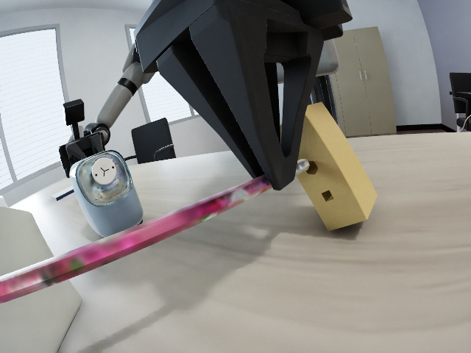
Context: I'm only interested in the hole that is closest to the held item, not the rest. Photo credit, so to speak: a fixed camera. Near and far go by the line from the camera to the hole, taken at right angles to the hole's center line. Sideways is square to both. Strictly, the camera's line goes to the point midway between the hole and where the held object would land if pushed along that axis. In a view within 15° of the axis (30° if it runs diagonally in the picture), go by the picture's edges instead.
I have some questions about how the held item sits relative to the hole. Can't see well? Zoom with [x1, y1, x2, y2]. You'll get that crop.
[260, 120, 360, 220]
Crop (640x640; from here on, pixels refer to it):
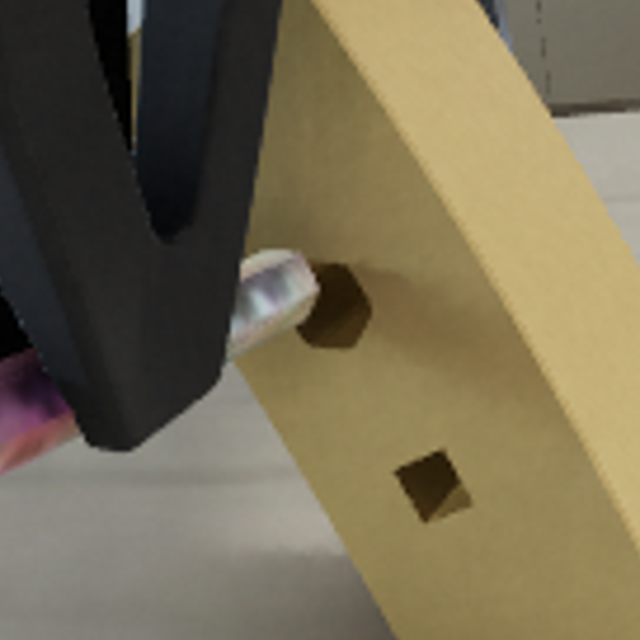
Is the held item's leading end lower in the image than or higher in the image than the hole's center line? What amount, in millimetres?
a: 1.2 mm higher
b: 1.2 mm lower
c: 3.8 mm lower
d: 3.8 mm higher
d
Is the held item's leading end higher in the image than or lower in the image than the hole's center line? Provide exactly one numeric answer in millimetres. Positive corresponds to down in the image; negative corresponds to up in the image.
-3.8
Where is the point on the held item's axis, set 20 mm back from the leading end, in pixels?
[172, 338]
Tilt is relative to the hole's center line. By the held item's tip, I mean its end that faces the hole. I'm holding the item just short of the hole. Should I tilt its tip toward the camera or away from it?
Toward the camera.
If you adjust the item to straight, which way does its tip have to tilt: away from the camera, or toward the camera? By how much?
Toward the camera, 4 degrees
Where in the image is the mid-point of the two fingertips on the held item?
[111, 413]
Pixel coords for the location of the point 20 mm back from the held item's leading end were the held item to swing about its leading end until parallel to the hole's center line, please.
[177, 366]
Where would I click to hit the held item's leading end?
[287, 285]
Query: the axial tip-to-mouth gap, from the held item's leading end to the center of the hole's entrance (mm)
3.0
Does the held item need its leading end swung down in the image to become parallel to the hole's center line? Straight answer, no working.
No
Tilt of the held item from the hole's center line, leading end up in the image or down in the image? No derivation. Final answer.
Down
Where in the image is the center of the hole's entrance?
[326, 305]
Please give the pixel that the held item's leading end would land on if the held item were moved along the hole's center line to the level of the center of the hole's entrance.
[301, 274]
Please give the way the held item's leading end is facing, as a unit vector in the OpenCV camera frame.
[0.73, -0.27, 0.63]
